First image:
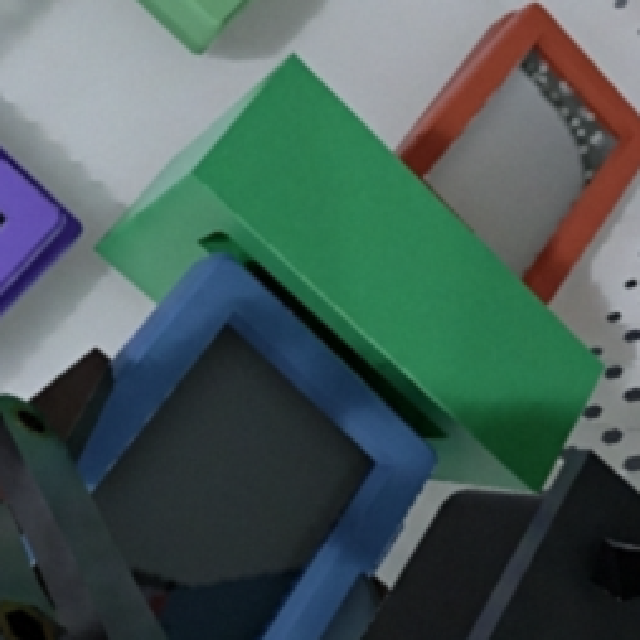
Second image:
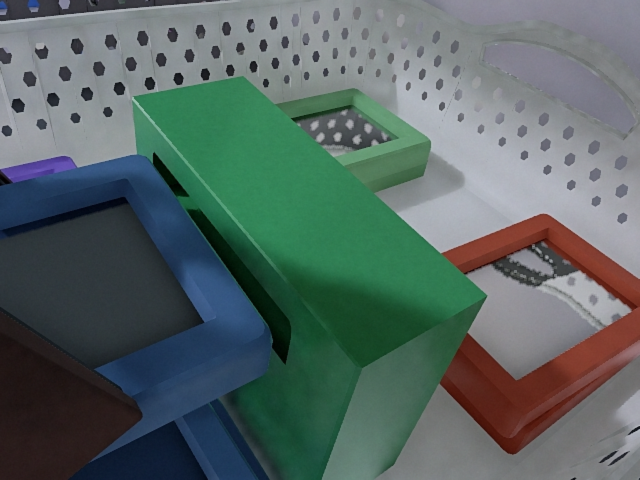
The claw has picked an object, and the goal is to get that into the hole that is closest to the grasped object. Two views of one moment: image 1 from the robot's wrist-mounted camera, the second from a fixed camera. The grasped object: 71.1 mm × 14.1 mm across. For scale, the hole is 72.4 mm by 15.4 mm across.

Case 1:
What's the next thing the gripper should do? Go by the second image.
Shift the object 3 mm away from the viewer. Then guide it straight in.
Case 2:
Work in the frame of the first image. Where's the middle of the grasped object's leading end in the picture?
[326, 356]
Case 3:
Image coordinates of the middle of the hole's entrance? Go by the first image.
[325, 341]
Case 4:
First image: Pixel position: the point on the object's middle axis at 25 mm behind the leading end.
[262, 446]
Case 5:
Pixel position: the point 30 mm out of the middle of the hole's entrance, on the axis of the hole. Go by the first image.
[250, 448]
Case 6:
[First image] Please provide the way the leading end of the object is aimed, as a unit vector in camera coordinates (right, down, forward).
[0.58, -0.73, 0.37]
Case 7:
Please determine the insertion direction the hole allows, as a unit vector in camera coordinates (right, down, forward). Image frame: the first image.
[0.56, -0.74, 0.38]
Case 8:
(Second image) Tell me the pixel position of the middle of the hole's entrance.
[212, 246]
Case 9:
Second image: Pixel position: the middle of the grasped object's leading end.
[203, 248]
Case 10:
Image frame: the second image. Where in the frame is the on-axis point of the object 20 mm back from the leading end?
[125, 275]
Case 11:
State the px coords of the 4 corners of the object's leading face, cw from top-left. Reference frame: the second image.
[146, 148], [279, 333], [272, 369], [149, 187]
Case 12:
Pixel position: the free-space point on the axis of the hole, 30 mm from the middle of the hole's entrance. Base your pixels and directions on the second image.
[96, 288]
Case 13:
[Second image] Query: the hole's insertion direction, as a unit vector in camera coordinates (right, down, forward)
[0.80, -0.32, 0.52]
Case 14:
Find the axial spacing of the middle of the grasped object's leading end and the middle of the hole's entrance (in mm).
3
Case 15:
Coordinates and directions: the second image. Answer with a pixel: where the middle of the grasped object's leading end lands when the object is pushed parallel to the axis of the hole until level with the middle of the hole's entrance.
[215, 244]
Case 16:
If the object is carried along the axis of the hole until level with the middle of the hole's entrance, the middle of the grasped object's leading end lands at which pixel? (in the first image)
[334, 344]
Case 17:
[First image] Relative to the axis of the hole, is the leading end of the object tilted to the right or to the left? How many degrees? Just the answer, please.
1° right
